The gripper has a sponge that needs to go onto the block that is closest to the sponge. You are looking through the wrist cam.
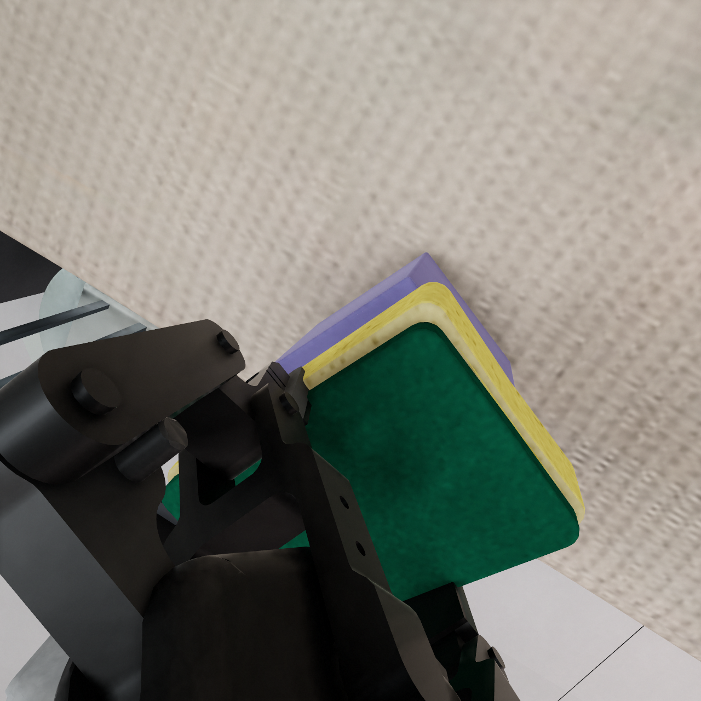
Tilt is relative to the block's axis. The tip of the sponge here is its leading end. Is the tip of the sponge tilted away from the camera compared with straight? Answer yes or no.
no
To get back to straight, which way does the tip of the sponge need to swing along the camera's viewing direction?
Away from the camera
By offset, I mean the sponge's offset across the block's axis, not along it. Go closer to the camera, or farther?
Closer.
